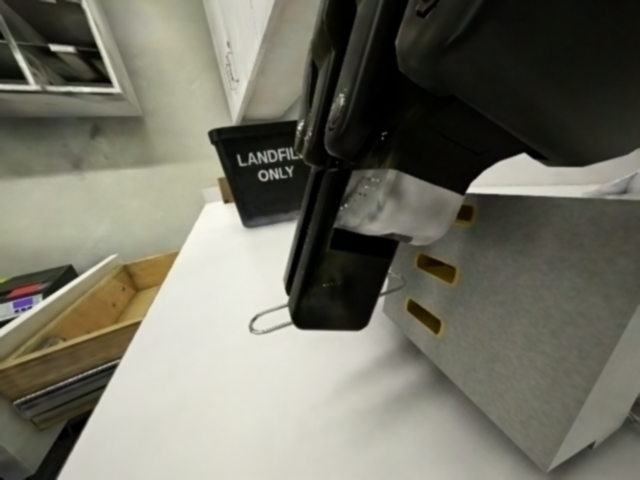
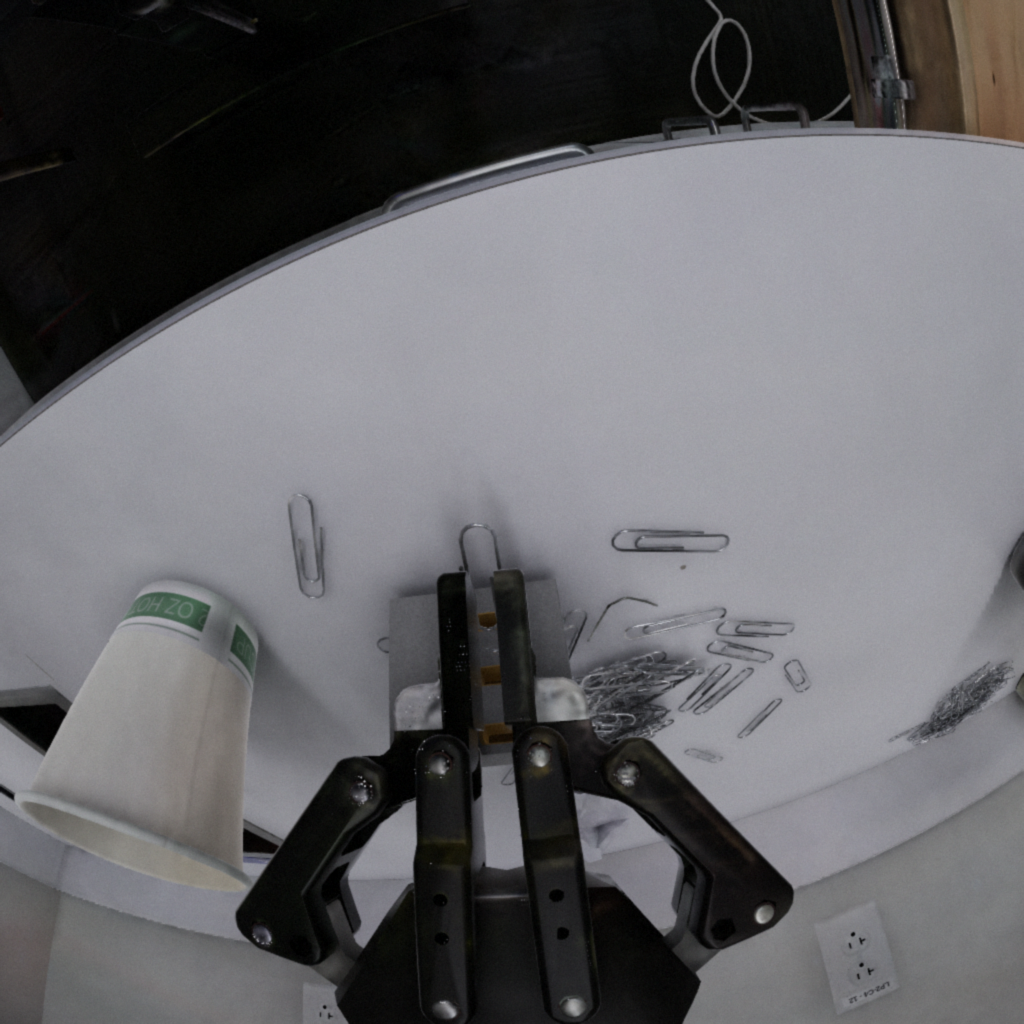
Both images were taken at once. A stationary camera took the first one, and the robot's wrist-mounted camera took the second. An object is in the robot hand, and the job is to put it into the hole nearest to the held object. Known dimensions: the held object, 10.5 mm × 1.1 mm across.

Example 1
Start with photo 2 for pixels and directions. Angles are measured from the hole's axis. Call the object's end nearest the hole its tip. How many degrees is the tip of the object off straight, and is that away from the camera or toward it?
15°, toward the camera
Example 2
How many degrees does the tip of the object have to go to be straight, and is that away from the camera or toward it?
15°, away from the camera
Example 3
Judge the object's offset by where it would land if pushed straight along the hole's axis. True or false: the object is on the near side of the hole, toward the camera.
False
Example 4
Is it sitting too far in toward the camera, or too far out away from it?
Too far out away from it
